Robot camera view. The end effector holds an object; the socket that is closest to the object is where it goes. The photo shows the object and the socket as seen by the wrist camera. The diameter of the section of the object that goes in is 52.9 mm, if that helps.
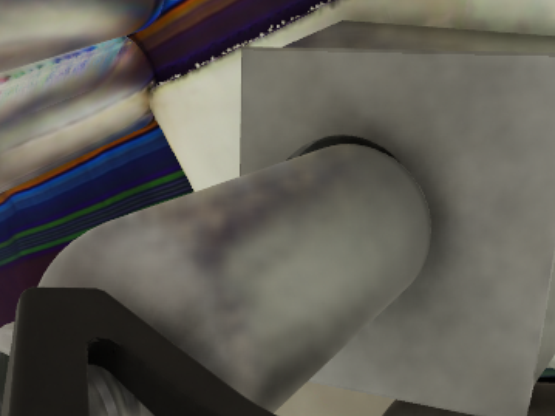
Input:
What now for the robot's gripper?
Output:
Swing the object's back end 4.4° to the right and 2.2° toward the top of the picture, pivoting on its leading end. Move the object 6.8 mm to the left and 0.6 mm toward the top of the picture. Then slide it straight in.
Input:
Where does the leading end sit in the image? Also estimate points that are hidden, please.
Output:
(352, 226)
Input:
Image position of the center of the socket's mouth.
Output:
(340, 217)
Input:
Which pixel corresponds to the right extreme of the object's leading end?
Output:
(432, 235)
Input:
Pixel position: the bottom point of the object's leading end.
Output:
(350, 301)
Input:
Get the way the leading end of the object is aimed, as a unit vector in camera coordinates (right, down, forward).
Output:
[0.48, -0.34, 0.81]
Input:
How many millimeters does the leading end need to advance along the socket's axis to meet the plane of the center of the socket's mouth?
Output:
9.0 mm
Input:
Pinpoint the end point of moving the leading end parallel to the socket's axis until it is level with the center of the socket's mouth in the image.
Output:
(360, 220)
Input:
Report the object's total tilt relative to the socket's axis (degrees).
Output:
5.0
